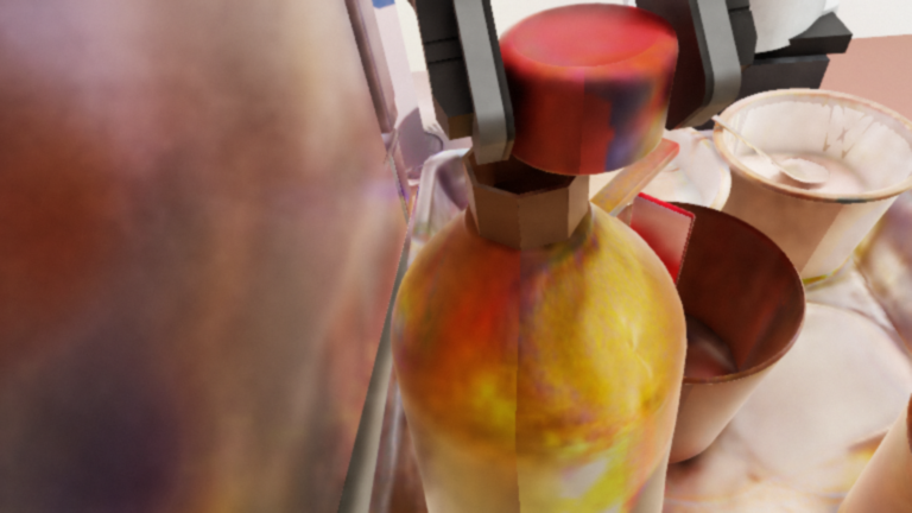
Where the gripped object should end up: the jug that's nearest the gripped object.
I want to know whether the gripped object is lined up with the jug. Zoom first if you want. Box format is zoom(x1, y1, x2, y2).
zoom(320, 0, 700, 380)
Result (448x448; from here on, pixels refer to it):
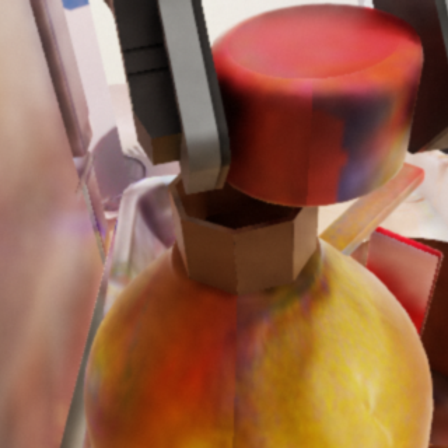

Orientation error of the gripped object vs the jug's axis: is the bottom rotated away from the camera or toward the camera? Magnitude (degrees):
toward, 1 degree

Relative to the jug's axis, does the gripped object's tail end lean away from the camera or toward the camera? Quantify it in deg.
away, 1 degree

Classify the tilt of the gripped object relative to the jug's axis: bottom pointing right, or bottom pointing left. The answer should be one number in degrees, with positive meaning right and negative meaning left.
0

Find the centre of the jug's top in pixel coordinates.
(241, 185)

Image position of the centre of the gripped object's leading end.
(306, 153)

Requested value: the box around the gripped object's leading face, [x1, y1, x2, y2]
[213, 105, 405, 211]

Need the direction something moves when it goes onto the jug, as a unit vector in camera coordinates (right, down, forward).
[0.14, 0.68, 0.72]

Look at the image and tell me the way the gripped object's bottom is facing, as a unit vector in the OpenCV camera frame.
[0.13, 0.69, 0.71]

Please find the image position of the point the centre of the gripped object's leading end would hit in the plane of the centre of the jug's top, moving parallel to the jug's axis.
(305, 179)

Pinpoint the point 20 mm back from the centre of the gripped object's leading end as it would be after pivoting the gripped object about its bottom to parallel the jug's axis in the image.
(309, 51)
